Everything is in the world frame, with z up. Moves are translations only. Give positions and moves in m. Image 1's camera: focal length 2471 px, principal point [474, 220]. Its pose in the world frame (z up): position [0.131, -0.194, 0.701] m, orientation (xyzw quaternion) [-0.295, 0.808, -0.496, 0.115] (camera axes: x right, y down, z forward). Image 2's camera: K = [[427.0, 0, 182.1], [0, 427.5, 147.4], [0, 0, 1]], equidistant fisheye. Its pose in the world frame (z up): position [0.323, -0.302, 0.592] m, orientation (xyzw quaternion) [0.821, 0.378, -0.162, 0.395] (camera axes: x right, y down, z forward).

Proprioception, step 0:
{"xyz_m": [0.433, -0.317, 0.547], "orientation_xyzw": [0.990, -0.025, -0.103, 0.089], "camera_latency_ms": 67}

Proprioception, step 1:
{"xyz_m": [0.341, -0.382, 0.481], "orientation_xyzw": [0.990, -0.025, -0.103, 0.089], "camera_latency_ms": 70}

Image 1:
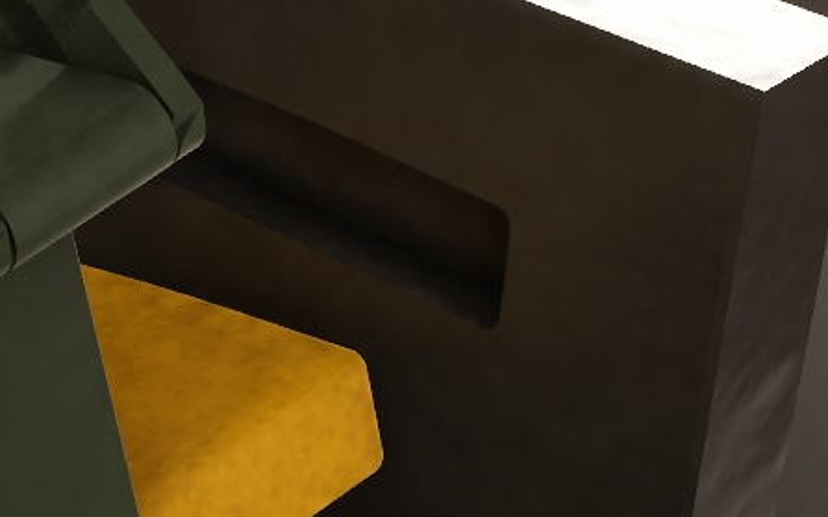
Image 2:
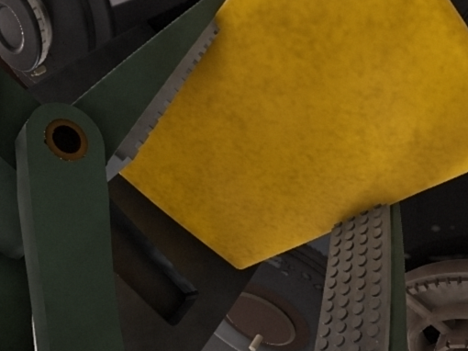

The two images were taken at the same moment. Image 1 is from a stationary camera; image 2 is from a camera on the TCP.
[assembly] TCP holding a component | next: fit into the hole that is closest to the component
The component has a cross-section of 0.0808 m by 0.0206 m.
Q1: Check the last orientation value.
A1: [0.990, -0.025, -0.103, 0.089]
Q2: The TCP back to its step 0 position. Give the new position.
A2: [0.433, -0.317, 0.547]
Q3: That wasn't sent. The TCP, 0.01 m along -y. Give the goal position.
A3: [0.341, -0.392, 0.481]
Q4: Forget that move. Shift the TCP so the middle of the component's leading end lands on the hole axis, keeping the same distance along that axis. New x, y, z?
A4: [0.343, -0.382, 0.500]
